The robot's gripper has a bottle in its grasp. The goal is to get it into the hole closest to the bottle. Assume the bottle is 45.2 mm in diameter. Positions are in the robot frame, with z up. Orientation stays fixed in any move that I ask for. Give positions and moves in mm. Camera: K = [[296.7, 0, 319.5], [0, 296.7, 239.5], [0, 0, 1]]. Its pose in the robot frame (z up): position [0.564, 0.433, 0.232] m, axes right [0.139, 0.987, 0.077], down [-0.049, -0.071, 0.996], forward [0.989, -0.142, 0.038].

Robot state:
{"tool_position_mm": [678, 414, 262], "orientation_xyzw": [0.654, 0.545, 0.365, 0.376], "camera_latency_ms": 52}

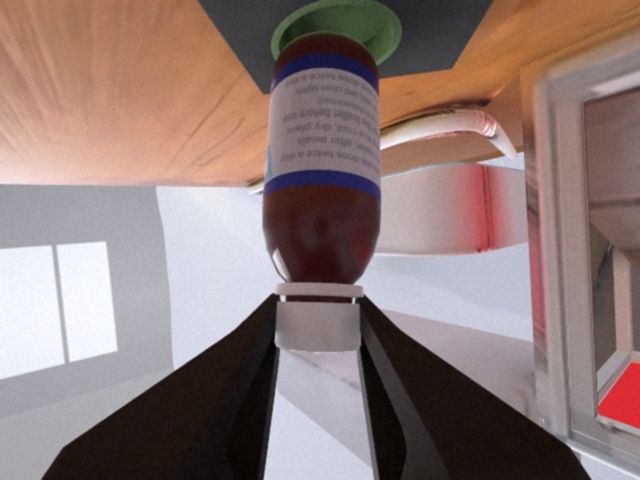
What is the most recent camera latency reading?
52 ms

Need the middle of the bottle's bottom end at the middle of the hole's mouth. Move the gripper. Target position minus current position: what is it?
[0, 5, -10]
